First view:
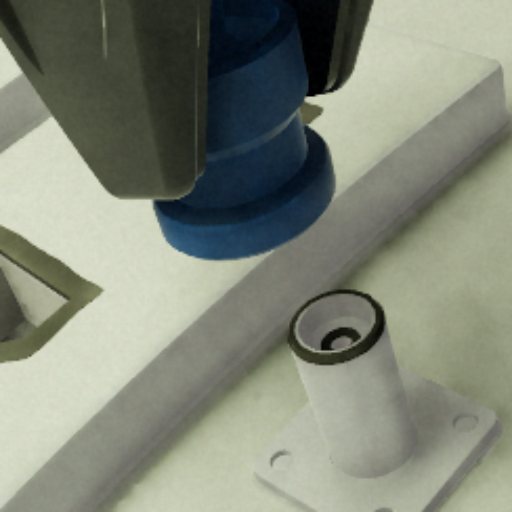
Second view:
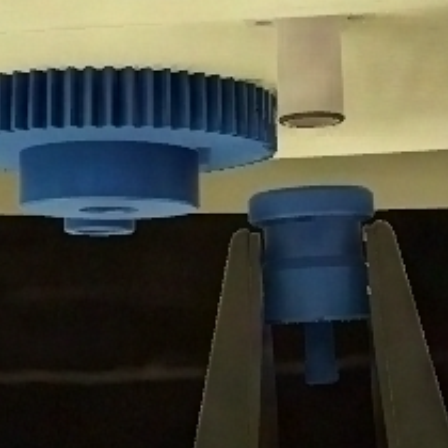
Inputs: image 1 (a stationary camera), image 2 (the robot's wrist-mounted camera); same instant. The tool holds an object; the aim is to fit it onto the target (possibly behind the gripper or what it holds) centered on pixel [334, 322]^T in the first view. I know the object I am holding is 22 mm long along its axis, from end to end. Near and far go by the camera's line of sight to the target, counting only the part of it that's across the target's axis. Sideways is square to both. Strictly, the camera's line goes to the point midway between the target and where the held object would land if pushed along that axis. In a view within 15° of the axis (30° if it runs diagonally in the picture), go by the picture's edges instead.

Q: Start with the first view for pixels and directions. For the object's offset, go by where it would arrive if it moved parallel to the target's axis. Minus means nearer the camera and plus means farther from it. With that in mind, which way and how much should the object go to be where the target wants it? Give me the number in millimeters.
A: -5.4 mm
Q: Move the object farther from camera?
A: No
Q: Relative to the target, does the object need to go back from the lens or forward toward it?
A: Forward toward the lens, 5.4 mm.
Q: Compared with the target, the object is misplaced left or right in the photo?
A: Left
